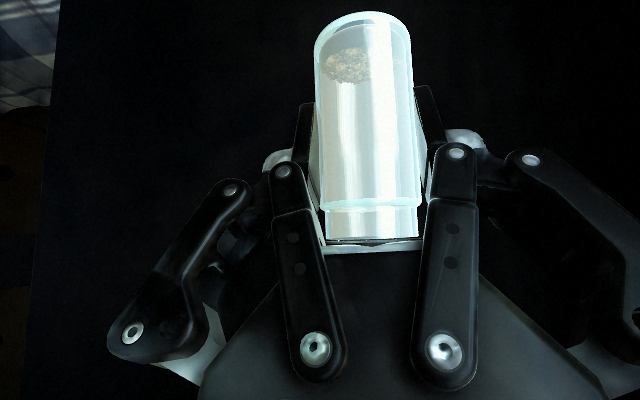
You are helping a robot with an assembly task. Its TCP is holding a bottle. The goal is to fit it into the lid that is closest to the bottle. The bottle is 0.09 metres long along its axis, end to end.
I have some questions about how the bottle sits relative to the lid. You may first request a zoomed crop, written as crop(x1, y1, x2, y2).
crop(220, 0, 550, 330)
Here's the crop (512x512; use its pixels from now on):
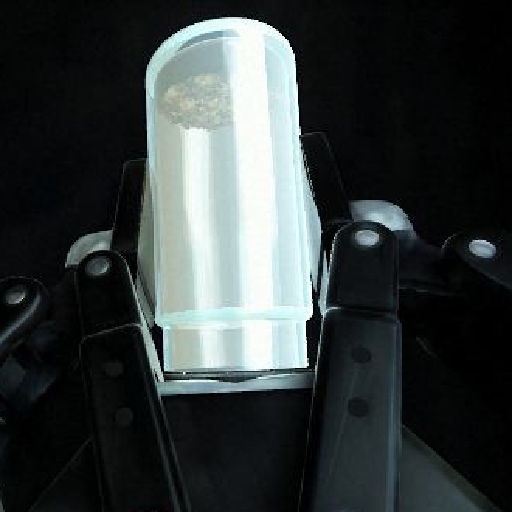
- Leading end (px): (234, 368)
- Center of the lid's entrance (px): (241, 372)
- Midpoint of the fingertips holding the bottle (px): (222, 173)
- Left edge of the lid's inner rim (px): (168, 374)
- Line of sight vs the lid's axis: 89°
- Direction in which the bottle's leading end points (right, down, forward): [0.04, 0.99, -0.09]
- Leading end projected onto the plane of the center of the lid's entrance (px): (234, 372)
